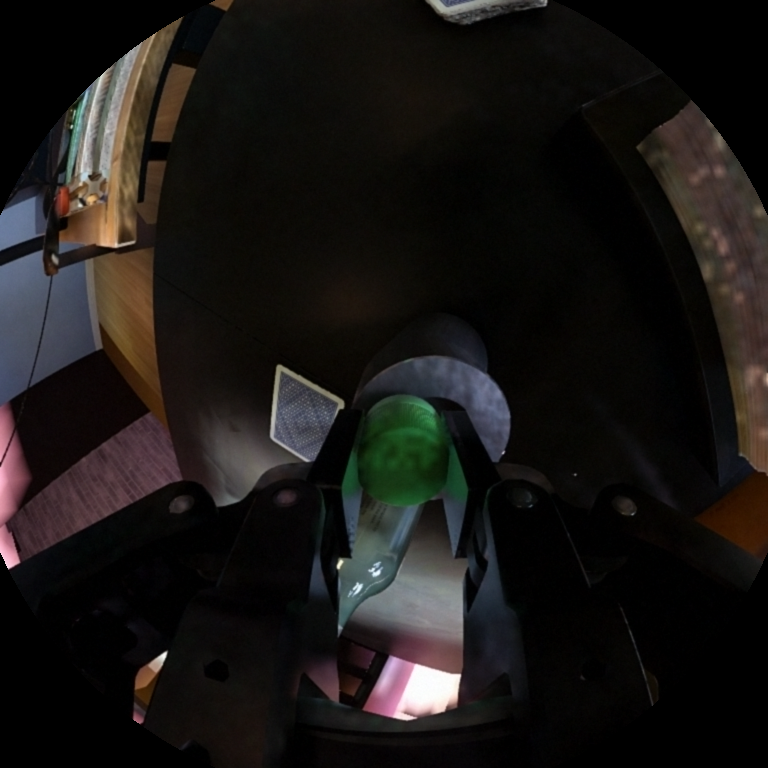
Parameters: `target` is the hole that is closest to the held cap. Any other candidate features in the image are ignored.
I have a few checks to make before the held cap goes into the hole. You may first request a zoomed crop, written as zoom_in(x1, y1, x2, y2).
zoom_in(260, 270, 530, 540)
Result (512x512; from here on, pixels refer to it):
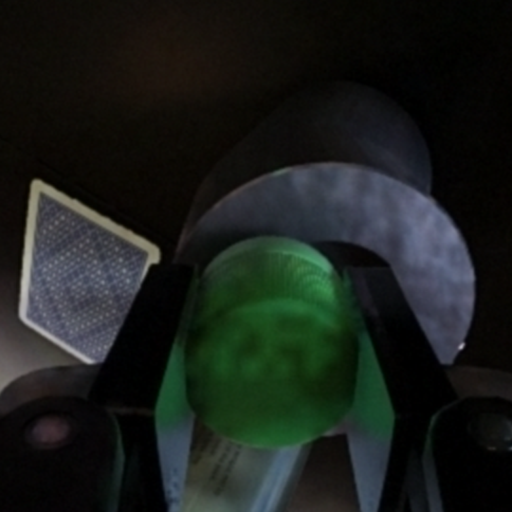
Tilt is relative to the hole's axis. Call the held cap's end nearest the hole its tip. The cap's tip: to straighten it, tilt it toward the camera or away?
Toward, by 2°.
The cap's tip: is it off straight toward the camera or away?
Away, by 2°.
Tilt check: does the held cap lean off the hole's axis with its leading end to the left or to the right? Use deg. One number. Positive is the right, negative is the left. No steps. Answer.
0
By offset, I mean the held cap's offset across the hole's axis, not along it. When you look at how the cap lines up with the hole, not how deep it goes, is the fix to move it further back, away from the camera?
Yes
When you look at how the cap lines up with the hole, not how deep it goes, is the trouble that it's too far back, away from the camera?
No
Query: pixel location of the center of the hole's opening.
(324, 320)
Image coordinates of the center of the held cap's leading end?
(269, 305)
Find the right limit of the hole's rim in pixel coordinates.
(408, 307)
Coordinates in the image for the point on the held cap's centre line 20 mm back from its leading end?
(271, 372)
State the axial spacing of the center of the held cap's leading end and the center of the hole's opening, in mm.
3 mm
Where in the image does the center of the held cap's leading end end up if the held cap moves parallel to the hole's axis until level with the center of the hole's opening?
(269, 296)
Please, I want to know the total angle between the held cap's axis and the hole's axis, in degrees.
2 degrees
